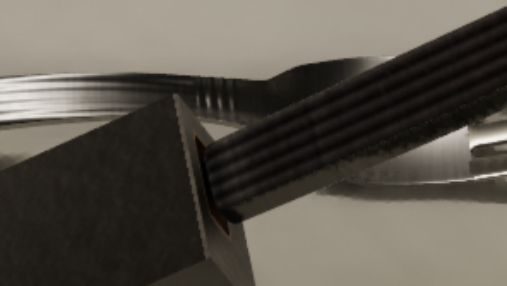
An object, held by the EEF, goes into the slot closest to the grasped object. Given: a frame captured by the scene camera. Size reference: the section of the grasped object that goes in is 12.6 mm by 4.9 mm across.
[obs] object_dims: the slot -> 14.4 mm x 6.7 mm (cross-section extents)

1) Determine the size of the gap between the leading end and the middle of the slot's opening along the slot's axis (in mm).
1.3
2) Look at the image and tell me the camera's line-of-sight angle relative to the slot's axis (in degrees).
76
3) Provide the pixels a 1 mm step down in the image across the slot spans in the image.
7.5
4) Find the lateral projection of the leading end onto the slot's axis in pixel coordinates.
(221, 181)
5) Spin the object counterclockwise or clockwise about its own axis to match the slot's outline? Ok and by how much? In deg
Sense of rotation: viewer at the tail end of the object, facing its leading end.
3 degrees clockwise
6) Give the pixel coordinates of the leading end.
(215, 187)
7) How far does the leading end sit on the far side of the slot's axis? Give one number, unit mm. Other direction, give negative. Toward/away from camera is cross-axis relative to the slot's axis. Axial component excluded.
-4.0
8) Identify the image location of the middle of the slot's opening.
(212, 185)
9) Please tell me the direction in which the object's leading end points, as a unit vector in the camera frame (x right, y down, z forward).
[-0.88, 0.40, 0.26]
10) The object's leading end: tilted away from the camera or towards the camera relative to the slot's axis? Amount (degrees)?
0 degrees
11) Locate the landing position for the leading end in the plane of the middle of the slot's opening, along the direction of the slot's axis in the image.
(207, 191)
